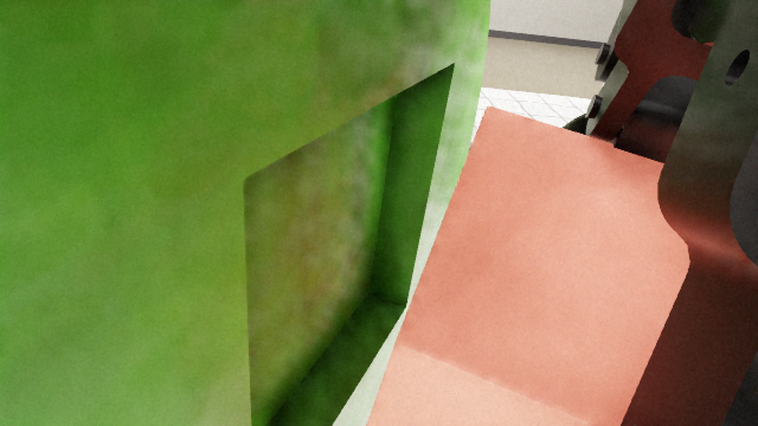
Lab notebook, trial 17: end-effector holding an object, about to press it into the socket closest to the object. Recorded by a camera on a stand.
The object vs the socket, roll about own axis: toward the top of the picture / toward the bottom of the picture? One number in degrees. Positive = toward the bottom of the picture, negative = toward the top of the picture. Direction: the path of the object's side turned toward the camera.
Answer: +5
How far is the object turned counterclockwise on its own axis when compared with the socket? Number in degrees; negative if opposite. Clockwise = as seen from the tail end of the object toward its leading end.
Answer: +5
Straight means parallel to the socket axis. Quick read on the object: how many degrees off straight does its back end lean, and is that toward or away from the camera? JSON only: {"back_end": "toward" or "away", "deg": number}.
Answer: {"back_end": "away", "deg": 9}
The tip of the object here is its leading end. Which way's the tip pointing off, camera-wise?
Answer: Toward the camera.
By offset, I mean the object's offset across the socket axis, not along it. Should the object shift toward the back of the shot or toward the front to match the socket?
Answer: Toward the front
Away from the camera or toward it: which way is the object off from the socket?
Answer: away
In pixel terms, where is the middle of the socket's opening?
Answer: [366, 277]
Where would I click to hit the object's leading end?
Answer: [408, 319]
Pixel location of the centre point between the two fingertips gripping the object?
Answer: [573, 397]
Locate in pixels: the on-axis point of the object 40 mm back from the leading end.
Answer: [604, 396]
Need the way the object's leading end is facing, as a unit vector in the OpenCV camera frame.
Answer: [-0.93, -0.34, 0.15]
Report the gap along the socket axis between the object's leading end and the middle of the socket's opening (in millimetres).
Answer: 10 mm
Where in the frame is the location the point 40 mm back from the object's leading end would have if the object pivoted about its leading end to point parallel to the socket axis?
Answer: [614, 404]
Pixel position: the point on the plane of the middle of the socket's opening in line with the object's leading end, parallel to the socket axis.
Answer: [364, 301]
